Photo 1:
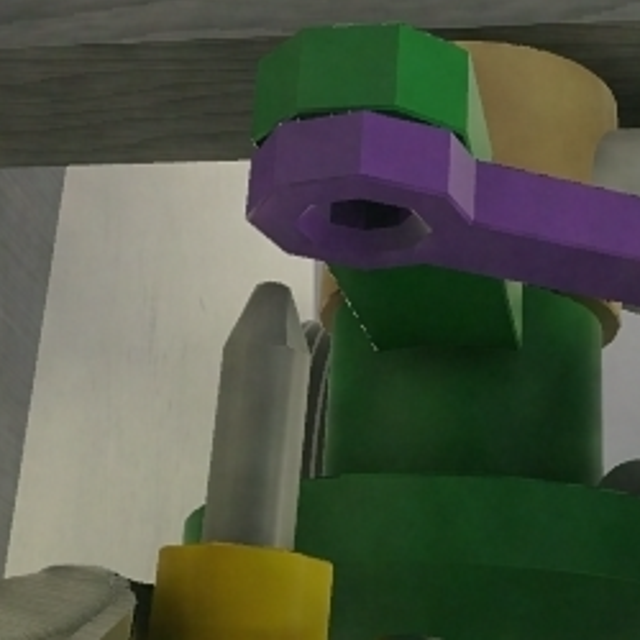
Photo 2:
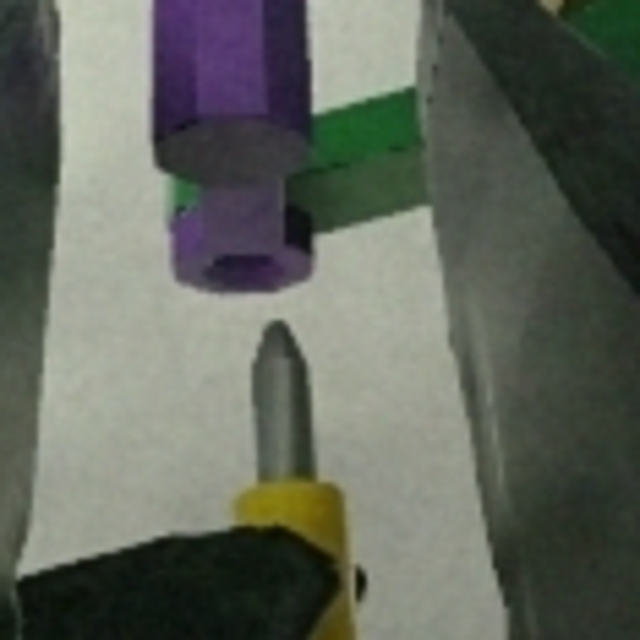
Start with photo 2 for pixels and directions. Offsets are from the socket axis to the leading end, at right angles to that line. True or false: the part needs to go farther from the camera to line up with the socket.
False
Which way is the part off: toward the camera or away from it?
Away from the camera, 6.0 mm.
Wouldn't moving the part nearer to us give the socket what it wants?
Yes
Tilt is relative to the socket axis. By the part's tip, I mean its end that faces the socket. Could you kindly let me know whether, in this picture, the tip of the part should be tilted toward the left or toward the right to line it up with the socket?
The tip should be tilted toward the right.
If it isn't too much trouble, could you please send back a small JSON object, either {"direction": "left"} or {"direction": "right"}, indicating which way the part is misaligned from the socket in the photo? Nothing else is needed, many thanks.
{"direction": "right"}
